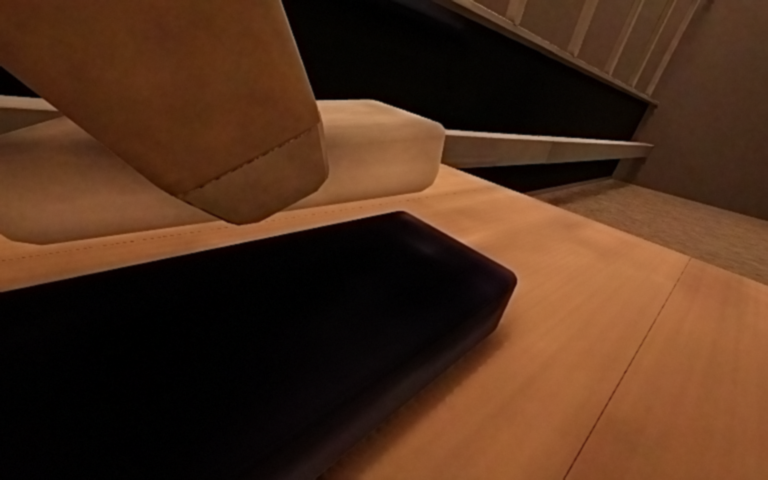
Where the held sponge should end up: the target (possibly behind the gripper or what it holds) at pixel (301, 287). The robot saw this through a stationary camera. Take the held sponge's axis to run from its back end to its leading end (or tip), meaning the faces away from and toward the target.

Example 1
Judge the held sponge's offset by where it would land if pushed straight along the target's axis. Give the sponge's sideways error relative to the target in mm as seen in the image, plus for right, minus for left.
-9 mm
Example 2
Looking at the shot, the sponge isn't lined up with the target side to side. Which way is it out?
Left
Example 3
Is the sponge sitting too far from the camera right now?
Yes
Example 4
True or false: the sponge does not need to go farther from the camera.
True
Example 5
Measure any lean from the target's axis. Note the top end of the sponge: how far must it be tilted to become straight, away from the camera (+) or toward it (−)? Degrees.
1.7°
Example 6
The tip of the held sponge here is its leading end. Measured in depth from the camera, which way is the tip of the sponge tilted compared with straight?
Away from the camera
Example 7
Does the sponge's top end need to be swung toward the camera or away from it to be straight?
The top end needs to be swung away from the camera.
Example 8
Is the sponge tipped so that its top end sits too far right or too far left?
left
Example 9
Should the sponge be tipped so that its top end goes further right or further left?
right
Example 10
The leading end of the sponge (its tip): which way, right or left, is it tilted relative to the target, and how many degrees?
Right, 8.3°
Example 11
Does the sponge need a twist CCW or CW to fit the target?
It needs a 19.9° twist CCW.
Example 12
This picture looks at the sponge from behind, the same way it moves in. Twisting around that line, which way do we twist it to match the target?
Counterclockwise.
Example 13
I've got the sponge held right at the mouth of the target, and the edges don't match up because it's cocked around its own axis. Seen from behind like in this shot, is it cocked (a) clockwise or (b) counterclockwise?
a
